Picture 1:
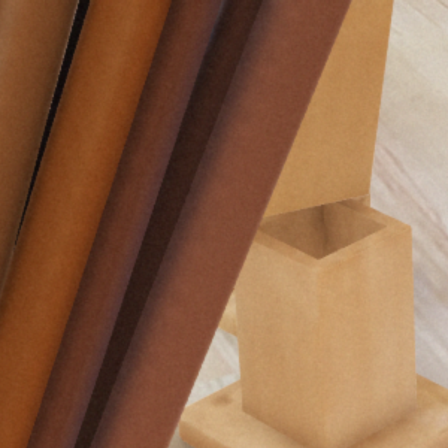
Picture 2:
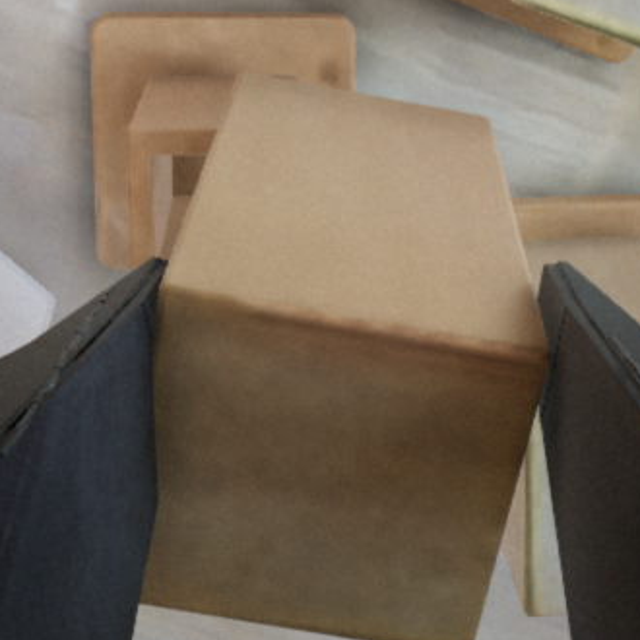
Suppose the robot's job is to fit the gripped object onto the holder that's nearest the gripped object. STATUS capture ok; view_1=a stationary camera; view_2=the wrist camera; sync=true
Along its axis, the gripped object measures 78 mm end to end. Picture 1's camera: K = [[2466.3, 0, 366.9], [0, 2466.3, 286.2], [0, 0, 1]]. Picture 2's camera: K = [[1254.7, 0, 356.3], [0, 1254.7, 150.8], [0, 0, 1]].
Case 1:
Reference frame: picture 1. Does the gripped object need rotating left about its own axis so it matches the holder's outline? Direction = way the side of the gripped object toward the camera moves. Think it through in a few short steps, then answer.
Across its leading end, its midline runs from [173, 187] to [324, 157]
Matched to the holder, that would run from [182, 193] to [315, 151]
So it's rolled about 9° left
=> no

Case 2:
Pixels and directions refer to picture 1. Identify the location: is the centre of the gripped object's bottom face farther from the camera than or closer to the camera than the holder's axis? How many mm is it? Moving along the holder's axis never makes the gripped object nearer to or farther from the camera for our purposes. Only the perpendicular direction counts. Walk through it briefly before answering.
Picture 1: leading end at [250, 172], holder at [320, 226]
Picture 2: leading end at [343, 211], holder at [218, 215]
Let g be the gap along the axis, d the offset away from picture 1's camera, and s the offset to the right in picture 1
s ≈ -16.0 mm
In picture 1 it looks 13.8 mm out along the axis: 0.88 g + 0.47 d + 0.01 s = 13.8
In picture 2 it looks 20.8 mm across the axis (right is positive): 0.82 d - 0.57 s = 20.8
Solving: g = 8.3 mm, d = 14.2 mm
=> 14.2 mm farther

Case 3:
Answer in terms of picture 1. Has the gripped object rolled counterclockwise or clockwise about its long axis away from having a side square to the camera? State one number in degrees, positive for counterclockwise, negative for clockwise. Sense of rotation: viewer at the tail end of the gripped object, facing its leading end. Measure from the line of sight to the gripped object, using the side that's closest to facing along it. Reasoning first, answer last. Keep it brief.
Across its leading end, its midline runs from [173, 187] to [324, 157]
Square to the camera, that would run from [161, 162] to [338, 181]
So it's rolled about 35° counterclockwise
=> 35

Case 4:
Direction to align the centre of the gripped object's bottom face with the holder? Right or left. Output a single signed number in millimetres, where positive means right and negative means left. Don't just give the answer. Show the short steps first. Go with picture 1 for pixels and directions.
Leading end at [250, 172], holder at [320, 226]
Gap along the axis ≈ 8.2 mm
Pushed straight on, it lands at [252, 202]
Its miss has a component of 67.3 px left
Scale that way ≈ 4.19 px/mm
Offset = 67.3 / 4.19 = 16.1 mm
=> 16.1

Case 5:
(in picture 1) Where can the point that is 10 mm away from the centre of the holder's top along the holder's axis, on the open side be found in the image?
[319, 189]

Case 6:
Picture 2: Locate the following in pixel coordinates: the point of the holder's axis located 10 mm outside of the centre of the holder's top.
[217, 232]

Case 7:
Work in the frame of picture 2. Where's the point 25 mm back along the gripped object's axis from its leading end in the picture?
[339, 276]

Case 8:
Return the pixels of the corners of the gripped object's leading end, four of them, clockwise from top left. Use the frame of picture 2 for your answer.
[237, 70], [492, 115], [440, 341], [202, 301]

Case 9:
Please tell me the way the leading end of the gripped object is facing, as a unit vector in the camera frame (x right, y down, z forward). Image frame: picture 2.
[0.01, -0.35, 0.94]

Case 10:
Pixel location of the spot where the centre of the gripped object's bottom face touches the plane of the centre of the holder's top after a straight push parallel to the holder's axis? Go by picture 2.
[339, 197]

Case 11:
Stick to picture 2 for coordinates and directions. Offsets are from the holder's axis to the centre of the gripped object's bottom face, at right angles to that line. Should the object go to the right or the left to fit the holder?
It should go to the left.

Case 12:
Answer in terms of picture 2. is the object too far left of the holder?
no
